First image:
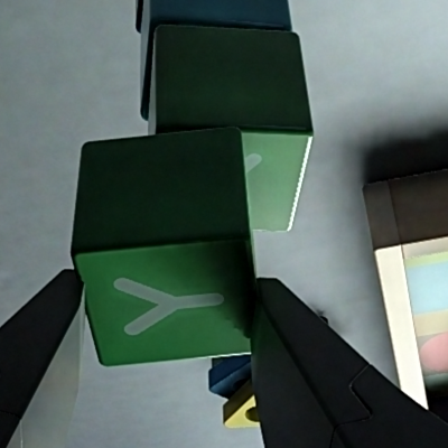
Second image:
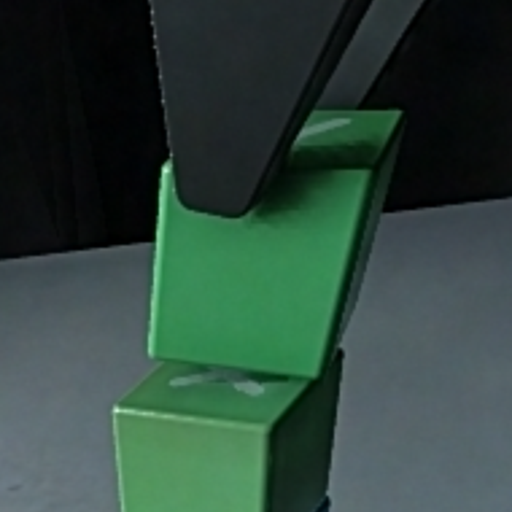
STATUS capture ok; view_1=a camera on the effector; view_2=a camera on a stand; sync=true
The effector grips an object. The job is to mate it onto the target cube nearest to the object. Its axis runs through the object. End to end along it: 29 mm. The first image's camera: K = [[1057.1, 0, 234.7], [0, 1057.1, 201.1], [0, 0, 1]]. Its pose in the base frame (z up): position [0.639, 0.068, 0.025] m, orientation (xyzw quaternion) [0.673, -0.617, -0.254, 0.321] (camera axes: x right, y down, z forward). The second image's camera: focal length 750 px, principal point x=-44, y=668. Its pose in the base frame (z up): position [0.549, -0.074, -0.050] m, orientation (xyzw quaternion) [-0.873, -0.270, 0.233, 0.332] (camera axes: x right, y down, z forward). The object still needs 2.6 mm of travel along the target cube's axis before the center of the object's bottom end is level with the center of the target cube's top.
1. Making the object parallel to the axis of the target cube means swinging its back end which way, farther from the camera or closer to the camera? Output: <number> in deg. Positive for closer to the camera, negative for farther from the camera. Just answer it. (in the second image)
-2
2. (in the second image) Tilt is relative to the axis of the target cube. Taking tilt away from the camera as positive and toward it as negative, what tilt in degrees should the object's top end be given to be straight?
+2°
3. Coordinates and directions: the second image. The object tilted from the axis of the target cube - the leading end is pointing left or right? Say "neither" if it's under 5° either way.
Left
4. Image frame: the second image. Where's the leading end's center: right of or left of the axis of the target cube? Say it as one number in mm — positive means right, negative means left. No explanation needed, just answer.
4.1
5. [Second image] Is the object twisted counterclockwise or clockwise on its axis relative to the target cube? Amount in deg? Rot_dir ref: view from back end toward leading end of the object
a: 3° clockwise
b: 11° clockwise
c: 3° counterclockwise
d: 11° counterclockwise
d
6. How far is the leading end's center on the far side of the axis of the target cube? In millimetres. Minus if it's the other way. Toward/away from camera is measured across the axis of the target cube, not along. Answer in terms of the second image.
10.2
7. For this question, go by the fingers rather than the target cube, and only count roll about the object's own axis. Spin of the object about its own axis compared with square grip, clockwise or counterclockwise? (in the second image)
Counterclockwise
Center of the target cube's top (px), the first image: x=228, y=183
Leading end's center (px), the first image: x=170, y=193
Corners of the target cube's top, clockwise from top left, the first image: x=155, y=124, x=316, y=131, x=292, y=235, x=147, y=230
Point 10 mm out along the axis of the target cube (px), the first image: x=231, y=223
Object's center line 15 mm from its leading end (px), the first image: x=170, y=247
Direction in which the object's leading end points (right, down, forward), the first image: [-0.05, -0.65, 0.76]
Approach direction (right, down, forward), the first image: [-0.06, -0.74, 0.67]
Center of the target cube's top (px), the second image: x=226, y=375
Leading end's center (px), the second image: x=252, y=333
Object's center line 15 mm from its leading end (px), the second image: x=269, y=240
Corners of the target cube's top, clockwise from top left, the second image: x=107, y=406, x=189, y=333, x=349, y=343, x=273, y=428
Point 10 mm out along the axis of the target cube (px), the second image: x=227, y=316
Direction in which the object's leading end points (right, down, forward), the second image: [0.11, 0.67, 0.73]
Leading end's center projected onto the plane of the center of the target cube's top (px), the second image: x=252, y=347
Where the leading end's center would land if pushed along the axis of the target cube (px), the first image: x=170, y=183
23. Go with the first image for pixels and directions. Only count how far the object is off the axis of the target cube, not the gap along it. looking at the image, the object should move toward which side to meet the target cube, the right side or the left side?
the right side
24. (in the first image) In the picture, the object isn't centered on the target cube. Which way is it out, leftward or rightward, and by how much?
Leftward, 10.9 mm
